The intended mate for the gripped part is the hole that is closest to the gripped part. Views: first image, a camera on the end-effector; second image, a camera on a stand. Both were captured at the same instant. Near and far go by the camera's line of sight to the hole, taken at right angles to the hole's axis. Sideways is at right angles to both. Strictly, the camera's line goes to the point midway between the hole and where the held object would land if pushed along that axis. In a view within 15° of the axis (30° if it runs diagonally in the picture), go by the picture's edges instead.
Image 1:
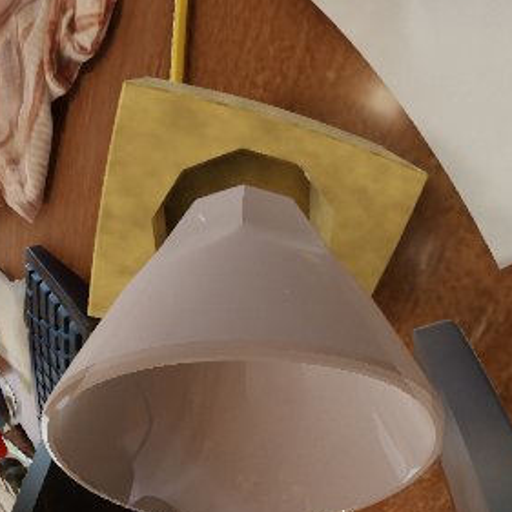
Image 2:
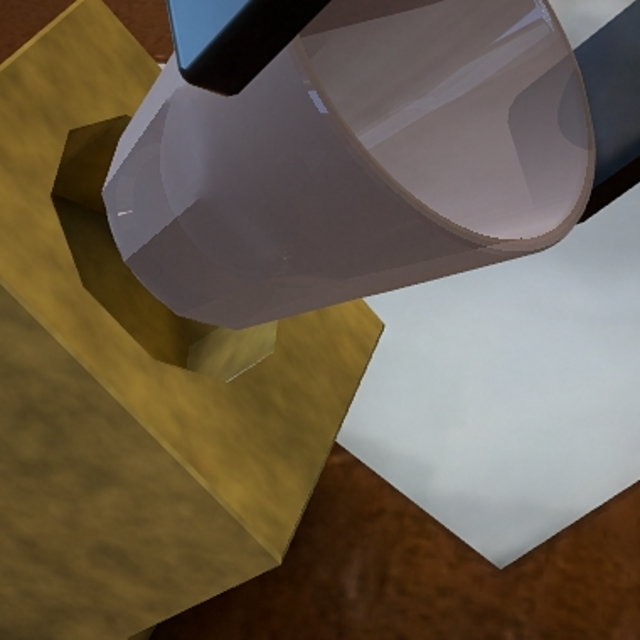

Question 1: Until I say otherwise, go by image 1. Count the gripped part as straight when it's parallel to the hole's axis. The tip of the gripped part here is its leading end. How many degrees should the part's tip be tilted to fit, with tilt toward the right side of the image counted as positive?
-6°
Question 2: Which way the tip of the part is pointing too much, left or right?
It points too much to the right.
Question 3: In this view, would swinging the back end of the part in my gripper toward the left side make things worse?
Yes
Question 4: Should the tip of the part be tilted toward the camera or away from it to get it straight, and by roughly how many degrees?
Away from the camera, 7°
